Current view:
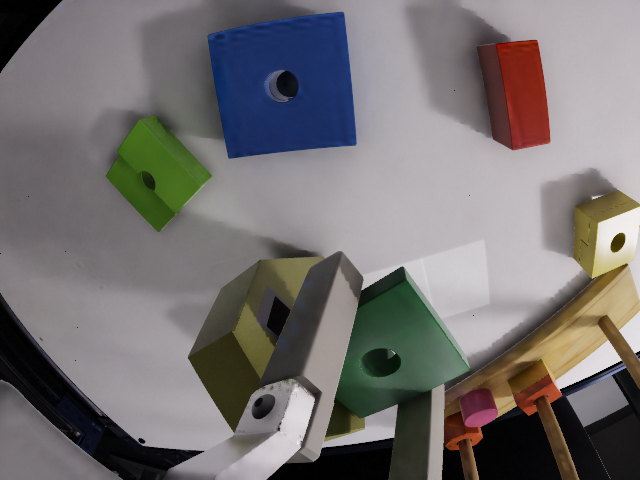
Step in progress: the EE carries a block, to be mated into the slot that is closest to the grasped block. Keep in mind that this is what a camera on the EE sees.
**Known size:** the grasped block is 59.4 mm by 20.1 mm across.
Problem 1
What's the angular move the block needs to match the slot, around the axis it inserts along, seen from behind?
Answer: 5 degrees counterclockwise
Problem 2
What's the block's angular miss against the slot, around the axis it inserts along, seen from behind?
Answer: 5 degrees clockwise
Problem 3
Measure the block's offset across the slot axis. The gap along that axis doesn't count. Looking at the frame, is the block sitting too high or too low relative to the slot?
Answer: Too low
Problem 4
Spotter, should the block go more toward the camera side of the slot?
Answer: No
